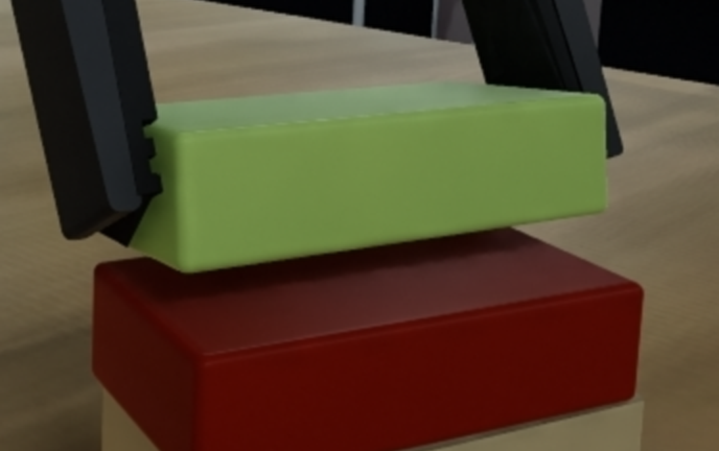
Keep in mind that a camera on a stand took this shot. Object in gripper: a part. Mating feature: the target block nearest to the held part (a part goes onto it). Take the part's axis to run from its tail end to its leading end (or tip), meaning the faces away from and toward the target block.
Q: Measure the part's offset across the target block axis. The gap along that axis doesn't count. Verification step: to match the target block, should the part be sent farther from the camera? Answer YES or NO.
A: NO

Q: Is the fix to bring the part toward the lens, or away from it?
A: Toward the lens, 6.1 mm.

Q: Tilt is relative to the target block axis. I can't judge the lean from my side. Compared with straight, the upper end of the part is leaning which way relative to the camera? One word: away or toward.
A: away

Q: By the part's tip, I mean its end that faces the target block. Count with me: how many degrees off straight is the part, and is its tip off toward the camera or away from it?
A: 6.1 degrees, toward the camera.

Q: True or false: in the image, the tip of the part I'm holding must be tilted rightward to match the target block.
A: False

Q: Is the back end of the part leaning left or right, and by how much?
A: Left, 4.5°

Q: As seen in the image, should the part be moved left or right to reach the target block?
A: Right
